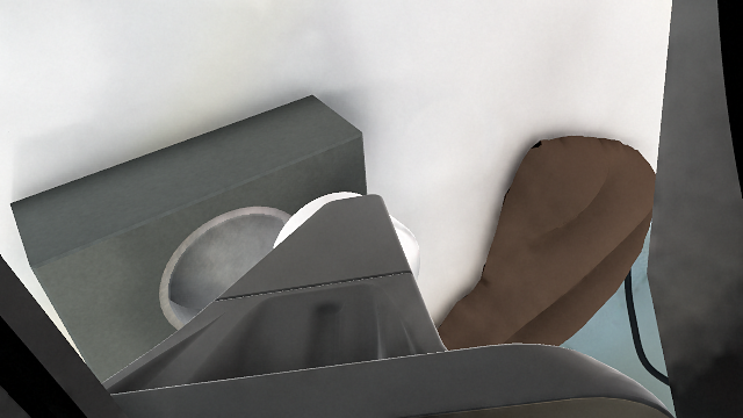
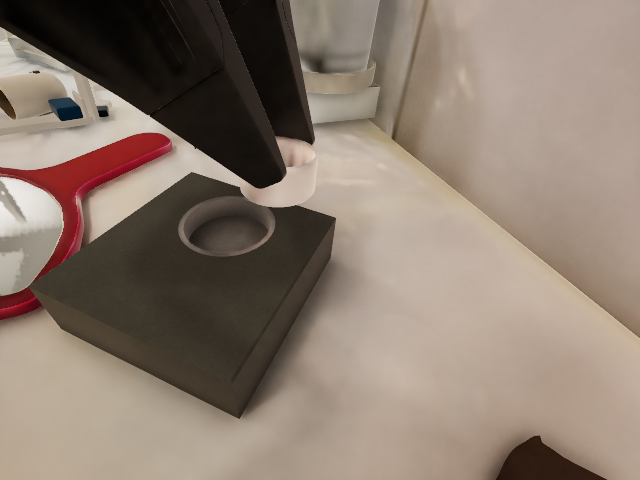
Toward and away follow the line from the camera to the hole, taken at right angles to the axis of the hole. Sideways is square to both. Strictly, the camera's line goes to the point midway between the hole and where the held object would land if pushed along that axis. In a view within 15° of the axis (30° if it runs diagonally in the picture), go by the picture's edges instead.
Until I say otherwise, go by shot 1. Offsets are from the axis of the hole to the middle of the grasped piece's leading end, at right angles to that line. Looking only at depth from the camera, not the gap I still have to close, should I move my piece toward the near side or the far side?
Toward the far side.
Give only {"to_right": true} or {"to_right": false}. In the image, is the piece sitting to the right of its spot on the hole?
{"to_right": true}
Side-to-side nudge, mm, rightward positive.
-19.0 mm
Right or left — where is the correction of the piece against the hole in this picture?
Left
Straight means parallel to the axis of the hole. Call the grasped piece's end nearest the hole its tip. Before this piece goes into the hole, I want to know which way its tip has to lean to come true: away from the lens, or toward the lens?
Toward the lens
